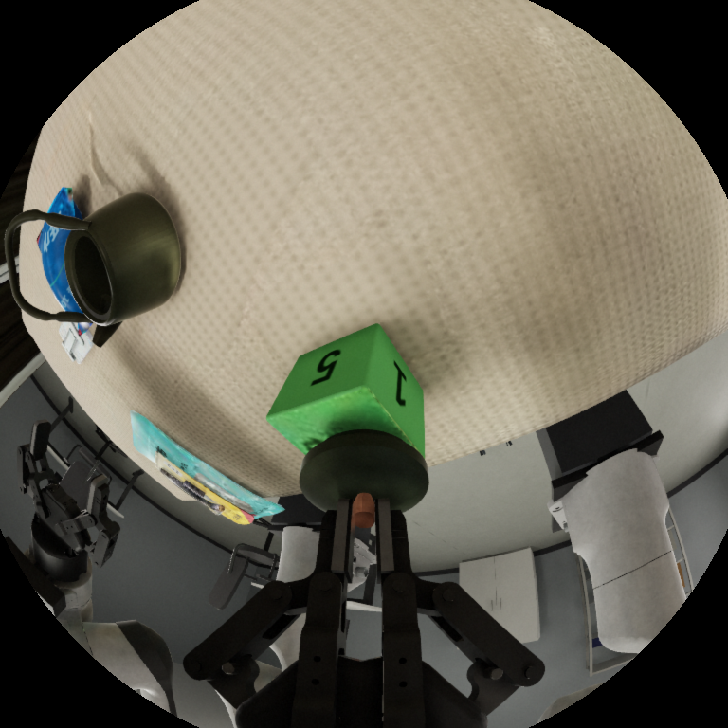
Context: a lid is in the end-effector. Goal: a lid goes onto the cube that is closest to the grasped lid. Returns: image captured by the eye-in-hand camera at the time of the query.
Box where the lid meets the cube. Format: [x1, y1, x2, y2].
[190, 280, 490, 580]
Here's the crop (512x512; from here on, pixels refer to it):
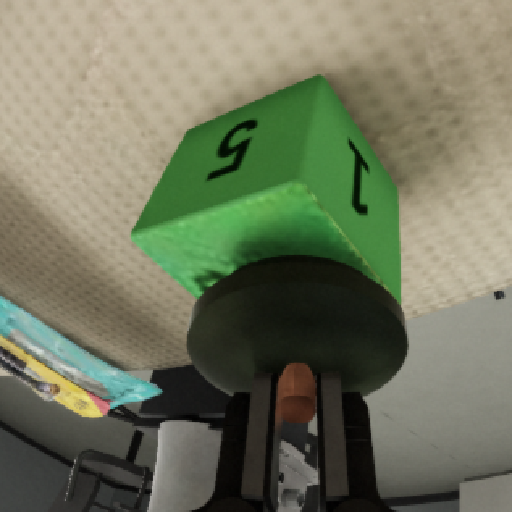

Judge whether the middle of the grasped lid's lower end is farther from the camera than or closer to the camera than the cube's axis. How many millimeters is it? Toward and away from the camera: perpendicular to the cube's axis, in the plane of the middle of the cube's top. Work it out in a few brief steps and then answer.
Leading end at (297, 319), cube at (264, 279)
Gap along the axis ≈ 12.2 mm
Pushed straight on, it lands at (302, 289)
Its miss has a component of 2.5 px farther from the camera
Scale that way ≈ 1.76 px/mm
Offset = 2.5 / 1.76 = 1.4 mm
So: 1.4 mm farther

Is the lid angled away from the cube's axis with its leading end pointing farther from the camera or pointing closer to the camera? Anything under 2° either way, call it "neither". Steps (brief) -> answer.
Leading end at (297, 319)
30 mm back along its center line: (296, 400)
If it were straight, that would be at (283, 405)
The difference has a component of 5.8 px closer to the camera
At about 1.32 px/mm, that's 5.8 / 1.32 = 4.4 mm
Its back end leans asin(4.4 / 30) = 8° that way, so its leading end points farther from the camera
So: Farther

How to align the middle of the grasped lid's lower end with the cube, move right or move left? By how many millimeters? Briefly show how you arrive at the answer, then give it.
Leading end at (297, 319), cube at (264, 279)
Gap along the axis ≈ 12.2 mm
Pushed straight on, it lands at (302, 289)
Its miss has a component of 39.7 px right
Scale that way ≈ 3.02 px/mm
Offset = 39.7 / 3.02 = 13.1 mm
So: 13.1 mm left
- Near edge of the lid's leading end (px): (312, 255)
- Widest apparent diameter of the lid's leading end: 177 px
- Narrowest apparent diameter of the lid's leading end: 113 px
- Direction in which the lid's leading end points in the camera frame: [0.02, -0.48, 0.88]
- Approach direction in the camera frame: [0.14, -0.58, 0.80]
